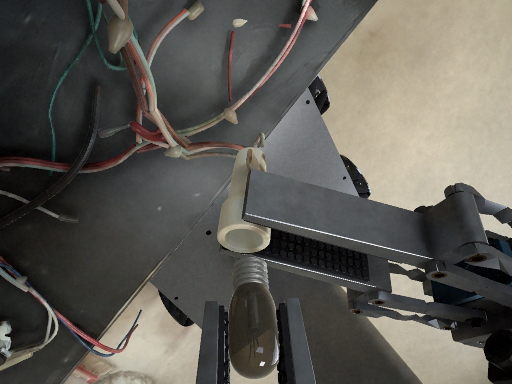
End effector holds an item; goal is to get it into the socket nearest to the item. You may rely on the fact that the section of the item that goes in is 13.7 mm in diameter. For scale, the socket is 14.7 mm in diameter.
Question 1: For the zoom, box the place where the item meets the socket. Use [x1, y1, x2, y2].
[180, 194, 370, 384]
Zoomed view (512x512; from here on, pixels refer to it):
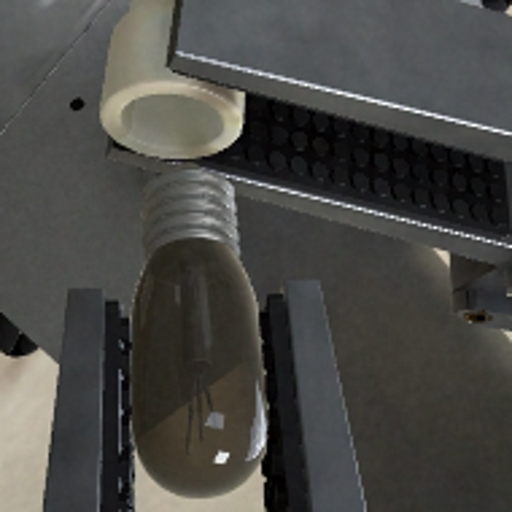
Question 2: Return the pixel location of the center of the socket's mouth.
(170,124)
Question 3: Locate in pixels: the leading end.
(186,169)
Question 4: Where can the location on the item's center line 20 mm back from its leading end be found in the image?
(193,290)
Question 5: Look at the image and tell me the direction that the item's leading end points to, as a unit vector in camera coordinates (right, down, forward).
[-0.06, -0.68, 0.73]
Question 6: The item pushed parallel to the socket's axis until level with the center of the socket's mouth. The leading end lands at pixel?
(188,142)
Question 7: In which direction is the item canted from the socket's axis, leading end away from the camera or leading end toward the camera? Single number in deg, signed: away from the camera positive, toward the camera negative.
+8
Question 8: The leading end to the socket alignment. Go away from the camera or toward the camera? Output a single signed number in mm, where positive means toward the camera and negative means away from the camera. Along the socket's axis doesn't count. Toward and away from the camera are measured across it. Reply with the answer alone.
+4.8
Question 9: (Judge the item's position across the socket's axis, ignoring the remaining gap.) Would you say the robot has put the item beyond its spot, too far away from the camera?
Yes
